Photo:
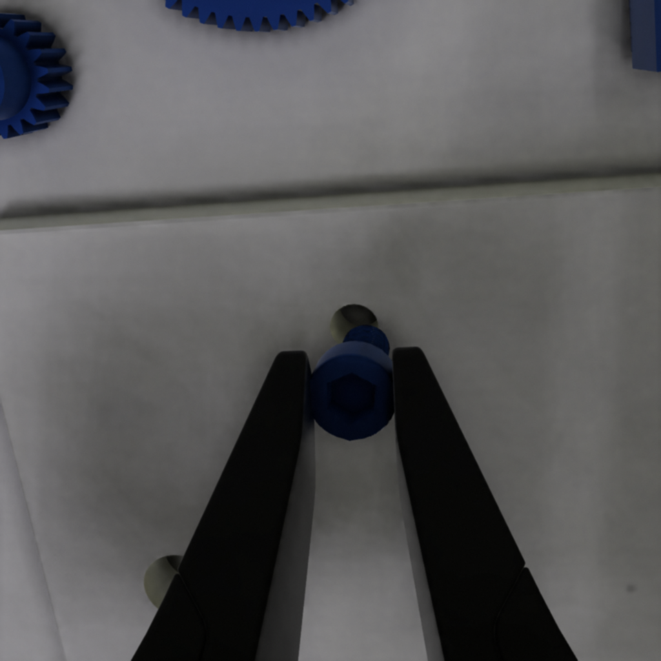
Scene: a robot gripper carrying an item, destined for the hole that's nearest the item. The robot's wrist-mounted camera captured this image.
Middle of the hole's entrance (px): (354, 327)
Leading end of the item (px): (366, 346)
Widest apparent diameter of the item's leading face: 47 px
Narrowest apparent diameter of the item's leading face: 45 px
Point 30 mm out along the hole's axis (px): (334, 393)
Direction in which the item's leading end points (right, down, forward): [0.12, -0.24, 0.96]
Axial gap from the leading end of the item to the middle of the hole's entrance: 10 mm

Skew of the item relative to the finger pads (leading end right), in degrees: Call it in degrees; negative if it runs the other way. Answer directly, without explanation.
3.5

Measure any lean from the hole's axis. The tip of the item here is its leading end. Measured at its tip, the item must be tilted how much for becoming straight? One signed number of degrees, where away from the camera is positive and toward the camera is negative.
-5.9°

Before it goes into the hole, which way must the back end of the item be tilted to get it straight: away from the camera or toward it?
The back end must be tilted 5.9° away from the camera.

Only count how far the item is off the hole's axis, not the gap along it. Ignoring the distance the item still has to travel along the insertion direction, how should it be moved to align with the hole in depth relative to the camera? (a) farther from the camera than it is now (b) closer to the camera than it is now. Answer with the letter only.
a

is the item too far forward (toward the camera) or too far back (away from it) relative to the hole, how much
too far forward, 1 mm
